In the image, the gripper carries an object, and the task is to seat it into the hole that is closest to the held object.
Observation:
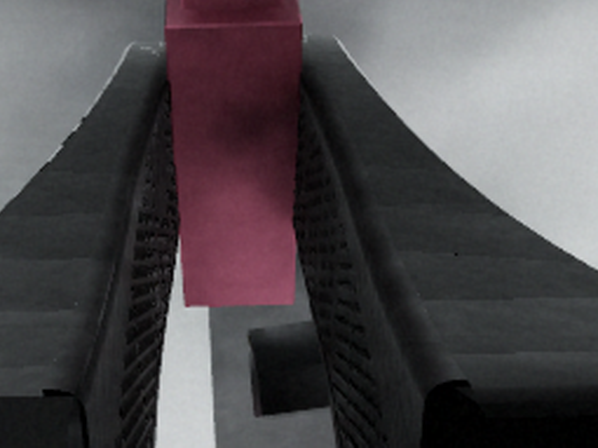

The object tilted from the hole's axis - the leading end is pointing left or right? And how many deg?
left, 8°

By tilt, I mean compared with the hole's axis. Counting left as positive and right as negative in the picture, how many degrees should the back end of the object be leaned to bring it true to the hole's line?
8°

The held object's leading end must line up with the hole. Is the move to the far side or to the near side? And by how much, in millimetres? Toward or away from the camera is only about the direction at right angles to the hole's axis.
near side, 1.2 mm

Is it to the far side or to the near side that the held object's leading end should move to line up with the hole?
near side

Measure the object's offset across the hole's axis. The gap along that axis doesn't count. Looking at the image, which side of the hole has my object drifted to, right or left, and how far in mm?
Left, 6.0 mm

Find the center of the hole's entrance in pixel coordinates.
(299,364)

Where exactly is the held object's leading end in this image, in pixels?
(237,264)

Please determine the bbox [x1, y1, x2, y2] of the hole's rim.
[246, 315, 357, 417]

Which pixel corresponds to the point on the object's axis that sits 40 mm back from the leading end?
(232,63)

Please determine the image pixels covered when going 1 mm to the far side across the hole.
6.0

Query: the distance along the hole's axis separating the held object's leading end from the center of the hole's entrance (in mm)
27.5 mm

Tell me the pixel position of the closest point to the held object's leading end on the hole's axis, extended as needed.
(276,261)

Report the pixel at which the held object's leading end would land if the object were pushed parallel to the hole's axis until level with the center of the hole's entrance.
(263,366)
